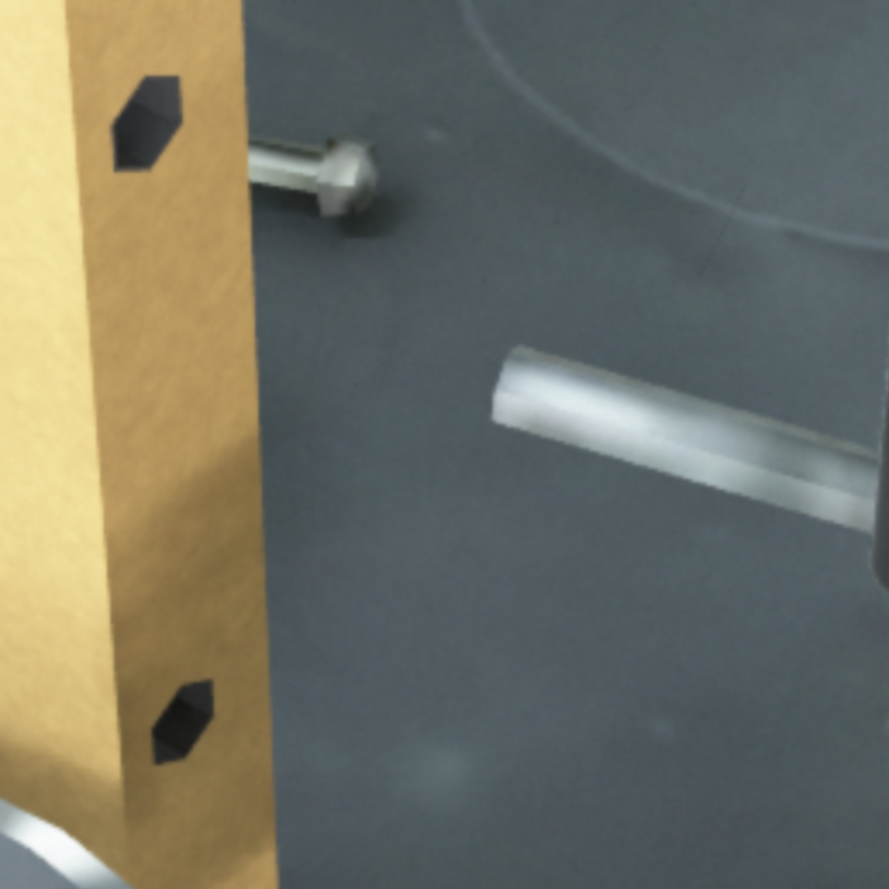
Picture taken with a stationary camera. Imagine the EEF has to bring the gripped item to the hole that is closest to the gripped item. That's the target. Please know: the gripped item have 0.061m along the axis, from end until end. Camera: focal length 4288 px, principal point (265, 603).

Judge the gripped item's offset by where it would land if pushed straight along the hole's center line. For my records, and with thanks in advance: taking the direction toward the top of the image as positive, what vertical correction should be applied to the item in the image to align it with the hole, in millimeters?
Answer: +5 mm
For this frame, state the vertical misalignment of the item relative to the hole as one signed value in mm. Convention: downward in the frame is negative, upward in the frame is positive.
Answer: -5 mm
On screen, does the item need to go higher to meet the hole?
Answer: Yes
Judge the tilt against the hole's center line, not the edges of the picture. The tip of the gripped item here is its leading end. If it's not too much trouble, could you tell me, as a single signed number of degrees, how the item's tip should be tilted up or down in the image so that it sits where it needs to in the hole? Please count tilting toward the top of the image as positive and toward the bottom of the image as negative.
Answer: +10°
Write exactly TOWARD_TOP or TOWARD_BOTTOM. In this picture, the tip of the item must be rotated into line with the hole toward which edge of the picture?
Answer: TOWARD_TOP
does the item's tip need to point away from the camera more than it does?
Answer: yes
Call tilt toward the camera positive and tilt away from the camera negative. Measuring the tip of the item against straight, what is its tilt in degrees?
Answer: +17°
